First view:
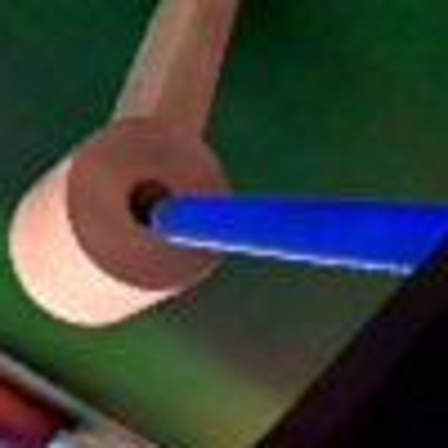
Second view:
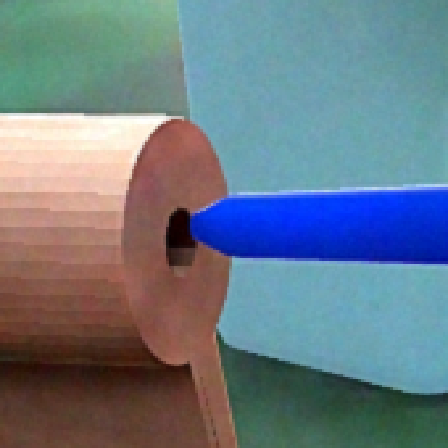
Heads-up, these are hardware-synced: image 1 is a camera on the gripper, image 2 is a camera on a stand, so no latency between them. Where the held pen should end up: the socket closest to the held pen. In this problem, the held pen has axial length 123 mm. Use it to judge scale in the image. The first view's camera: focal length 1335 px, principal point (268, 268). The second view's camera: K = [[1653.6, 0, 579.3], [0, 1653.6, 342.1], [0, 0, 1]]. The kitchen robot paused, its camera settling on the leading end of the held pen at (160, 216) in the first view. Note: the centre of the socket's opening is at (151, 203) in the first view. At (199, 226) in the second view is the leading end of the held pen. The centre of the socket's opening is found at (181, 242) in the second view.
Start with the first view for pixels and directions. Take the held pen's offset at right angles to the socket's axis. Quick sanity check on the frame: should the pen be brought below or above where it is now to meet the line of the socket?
Above

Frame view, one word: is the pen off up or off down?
down

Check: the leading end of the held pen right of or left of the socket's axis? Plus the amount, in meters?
0.0002 m right

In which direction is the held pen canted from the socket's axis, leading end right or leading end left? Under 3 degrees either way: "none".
left

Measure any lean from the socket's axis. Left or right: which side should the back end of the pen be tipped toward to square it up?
Left

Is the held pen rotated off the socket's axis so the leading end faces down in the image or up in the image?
up

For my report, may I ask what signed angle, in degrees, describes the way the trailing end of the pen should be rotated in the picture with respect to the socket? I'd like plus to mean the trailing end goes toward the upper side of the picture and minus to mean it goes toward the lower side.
+14°

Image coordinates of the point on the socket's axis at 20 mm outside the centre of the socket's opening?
(202, 169)

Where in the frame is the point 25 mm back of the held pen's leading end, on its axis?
(259, 224)

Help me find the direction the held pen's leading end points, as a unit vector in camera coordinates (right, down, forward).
[-0.58, -0.07, 0.81]

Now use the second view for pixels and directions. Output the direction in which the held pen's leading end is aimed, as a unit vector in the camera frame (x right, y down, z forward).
[-0.86, -0.03, 0.50]

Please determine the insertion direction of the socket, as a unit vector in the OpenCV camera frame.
[-0.98, -0.04, 0.21]

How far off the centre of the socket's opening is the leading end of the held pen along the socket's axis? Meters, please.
0.0031 m

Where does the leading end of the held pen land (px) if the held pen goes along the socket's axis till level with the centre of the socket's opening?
(172, 225)

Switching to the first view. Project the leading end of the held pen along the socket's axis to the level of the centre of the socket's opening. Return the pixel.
(152, 221)

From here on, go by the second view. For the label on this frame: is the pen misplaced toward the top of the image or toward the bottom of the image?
Top
